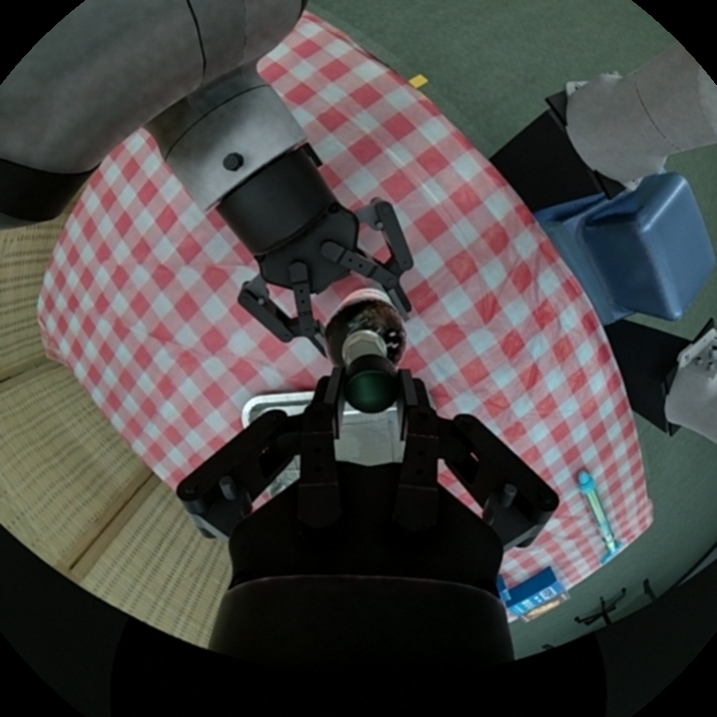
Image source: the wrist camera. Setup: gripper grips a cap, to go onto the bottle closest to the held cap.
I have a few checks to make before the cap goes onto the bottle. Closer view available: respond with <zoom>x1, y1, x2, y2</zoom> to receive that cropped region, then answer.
<zoom>320, 290, 440, 410</zoom>
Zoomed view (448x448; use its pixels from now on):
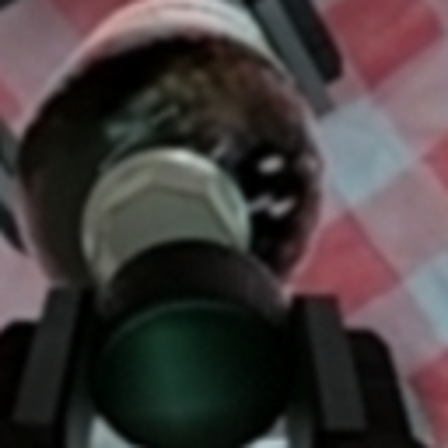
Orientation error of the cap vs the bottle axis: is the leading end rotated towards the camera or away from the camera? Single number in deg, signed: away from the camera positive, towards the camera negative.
-11
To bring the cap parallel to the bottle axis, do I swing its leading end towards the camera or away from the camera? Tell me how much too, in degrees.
11° away
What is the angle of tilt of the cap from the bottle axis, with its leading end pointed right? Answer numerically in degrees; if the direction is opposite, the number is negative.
0
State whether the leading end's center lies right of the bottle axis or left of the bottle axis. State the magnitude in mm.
4.8 mm right
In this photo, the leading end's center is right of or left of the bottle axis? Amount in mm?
4.8 mm right
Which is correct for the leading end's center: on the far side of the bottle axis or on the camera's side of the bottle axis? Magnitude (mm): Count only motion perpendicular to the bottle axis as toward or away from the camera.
7.5 mm to the far side
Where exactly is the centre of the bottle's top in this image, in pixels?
(163, 256)
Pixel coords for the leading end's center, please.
(192, 323)
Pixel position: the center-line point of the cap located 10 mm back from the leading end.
(191, 358)
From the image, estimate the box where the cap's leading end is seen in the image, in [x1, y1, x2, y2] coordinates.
[96, 237, 289, 403]
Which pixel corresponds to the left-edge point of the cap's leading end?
(95, 319)
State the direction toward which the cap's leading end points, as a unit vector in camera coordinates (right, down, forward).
[0.05, -0.46, 0.89]
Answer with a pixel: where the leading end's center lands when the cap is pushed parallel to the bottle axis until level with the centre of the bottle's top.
(192, 301)
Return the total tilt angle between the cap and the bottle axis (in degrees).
11
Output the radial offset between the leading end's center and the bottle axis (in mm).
8.9
